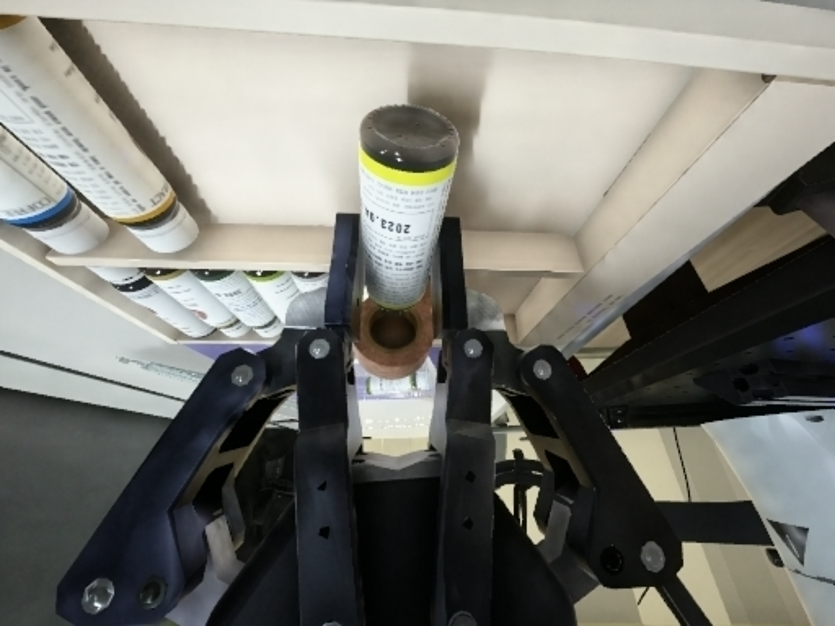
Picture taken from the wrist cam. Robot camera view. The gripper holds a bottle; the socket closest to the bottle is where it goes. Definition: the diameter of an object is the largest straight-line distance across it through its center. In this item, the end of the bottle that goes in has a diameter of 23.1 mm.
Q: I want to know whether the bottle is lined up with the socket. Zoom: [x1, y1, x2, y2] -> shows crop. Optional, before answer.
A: [180, 80, 490, 390]
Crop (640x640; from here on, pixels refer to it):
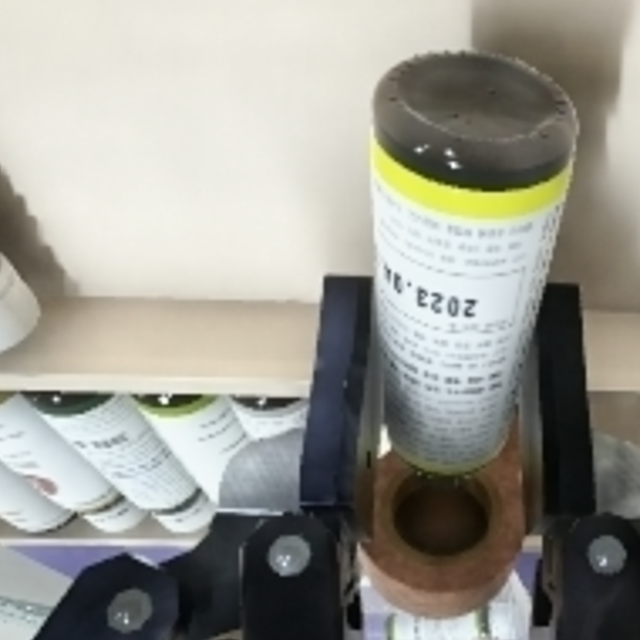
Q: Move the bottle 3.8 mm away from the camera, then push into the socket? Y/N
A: No. Swing the bottle's back end 4° toward the camera, pivoting on its leading end. Then make that move, and slide it straight in.
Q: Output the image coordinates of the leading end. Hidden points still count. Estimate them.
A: (443, 454)
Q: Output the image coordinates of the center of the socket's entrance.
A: (442, 508)
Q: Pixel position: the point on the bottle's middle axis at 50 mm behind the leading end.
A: (463, 249)
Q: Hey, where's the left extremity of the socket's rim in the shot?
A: (391, 505)
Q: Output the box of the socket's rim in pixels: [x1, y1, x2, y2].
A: [391, 465, 492, 556]
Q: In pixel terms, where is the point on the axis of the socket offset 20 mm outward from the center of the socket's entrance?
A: (444, 471)
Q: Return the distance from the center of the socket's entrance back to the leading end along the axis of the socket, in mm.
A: 34.0 mm
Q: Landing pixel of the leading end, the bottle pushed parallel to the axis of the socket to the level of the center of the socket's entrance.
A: (439, 521)
